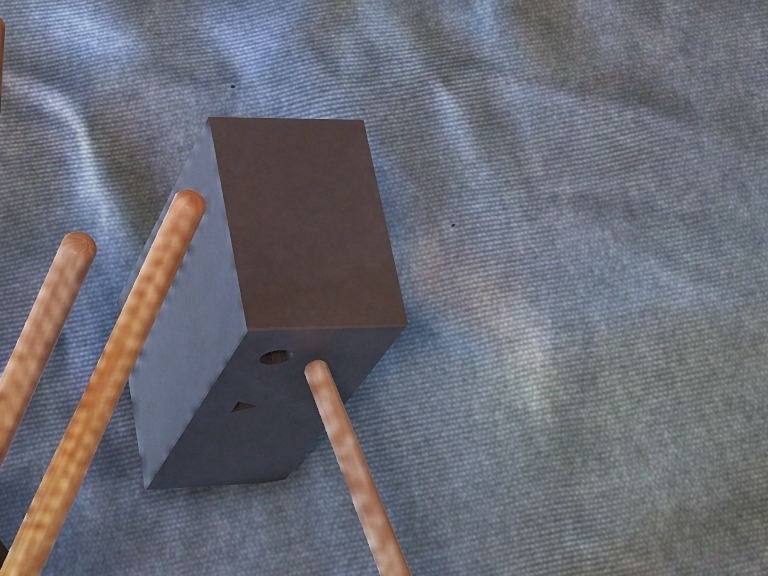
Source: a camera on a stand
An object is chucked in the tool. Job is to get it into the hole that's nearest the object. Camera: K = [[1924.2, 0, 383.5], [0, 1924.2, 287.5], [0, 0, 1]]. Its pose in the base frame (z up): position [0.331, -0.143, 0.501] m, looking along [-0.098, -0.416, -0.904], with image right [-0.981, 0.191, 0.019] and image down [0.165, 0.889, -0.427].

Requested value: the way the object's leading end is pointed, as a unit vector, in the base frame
[0.14, -0.98, -0.16]
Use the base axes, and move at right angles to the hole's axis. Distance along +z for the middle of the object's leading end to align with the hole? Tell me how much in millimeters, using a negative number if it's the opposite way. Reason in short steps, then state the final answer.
Move right ≈ -8.6 mm, along [-1.00, 0.00, 0.05]
Move to the far side ≈ -2.5 mm, along [-0.05, 0.00, -1.00]
z: -8.6 × 0.05 + -2.5 × -1.0 = 2.1 mm
Answer: 2.1
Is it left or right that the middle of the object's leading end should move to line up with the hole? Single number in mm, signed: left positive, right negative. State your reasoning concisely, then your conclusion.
Leading end at (314, 364), hole at (275, 357)
Gap along the axis ≈ 2.6 mm
Pushed straight in, it lands at (312, 354)
Its miss has a component of 36.4 px right
Scale that way ≈ 4.25 px/mm
Offset = 36.4 / 4.25 = 8.6 mm
Answer: 8.6
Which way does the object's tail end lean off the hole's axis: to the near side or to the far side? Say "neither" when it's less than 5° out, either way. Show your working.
If it were straight, the object would be seen about 67° from end-on
It's seen about 59° from end-on
Its tail end leans 67 - 59 = 8° to the near side, so its leading end points to the far side
Answer: Near side
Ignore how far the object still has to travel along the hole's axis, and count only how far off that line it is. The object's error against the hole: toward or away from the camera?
Away
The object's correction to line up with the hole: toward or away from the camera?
Toward
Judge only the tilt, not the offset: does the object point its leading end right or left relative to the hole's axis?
Left
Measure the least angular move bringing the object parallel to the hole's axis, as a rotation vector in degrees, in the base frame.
[-9, 0, -8]
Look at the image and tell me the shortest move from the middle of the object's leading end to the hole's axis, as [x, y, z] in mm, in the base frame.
[8.7, 0.0, 2.0]
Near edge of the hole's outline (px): (274, 350)
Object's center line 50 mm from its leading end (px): (384, 544)
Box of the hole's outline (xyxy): [259, 350, 292, 364]
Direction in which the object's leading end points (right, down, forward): [-0.33, -0.78, 0.53]
